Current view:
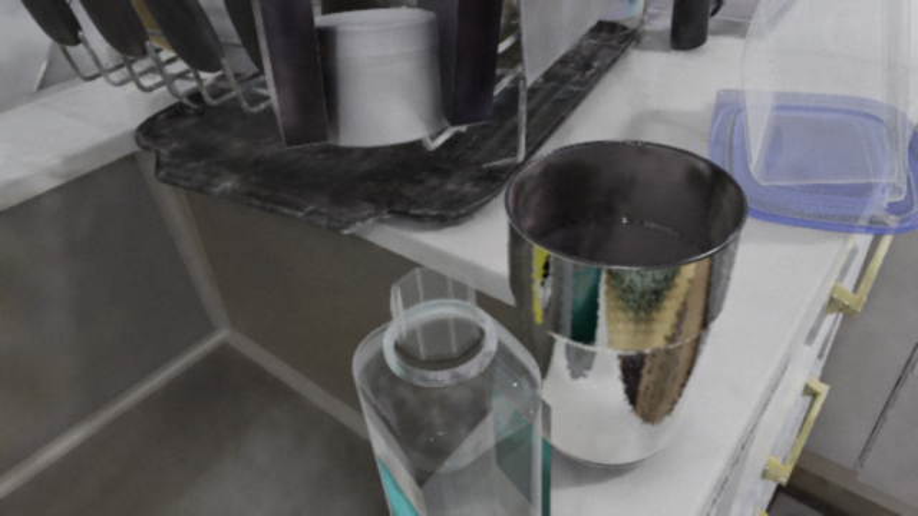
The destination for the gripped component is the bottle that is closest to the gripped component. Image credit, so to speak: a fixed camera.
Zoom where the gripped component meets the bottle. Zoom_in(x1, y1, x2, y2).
zoom_in(180, 0, 650, 470)
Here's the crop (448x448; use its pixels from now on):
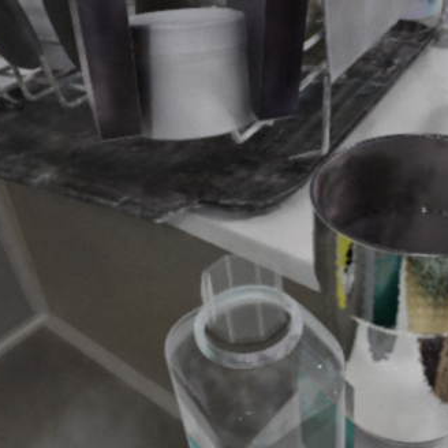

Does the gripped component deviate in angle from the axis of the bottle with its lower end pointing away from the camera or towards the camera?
Towards

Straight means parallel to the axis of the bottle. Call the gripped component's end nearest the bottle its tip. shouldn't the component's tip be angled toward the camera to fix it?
no

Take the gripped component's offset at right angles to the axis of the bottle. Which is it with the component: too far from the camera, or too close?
Too far from the camera, 8 mm.

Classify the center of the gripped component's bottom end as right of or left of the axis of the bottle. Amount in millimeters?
Left, 5 mm

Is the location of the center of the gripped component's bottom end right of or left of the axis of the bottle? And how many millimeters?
Left, 5 mm

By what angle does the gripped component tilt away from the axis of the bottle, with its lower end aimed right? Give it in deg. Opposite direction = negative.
-3

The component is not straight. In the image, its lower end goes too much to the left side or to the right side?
left
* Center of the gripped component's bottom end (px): (193,121)
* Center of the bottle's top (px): (241,277)
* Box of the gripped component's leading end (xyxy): [131, 106, 254, 140]
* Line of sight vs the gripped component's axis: 75°
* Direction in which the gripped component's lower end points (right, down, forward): [0.06, 0.89, 0.46]
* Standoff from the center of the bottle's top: 33 mm
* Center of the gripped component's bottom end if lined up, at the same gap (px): (221,138)
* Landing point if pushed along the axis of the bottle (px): (216,257)
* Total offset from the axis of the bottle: 10 mm
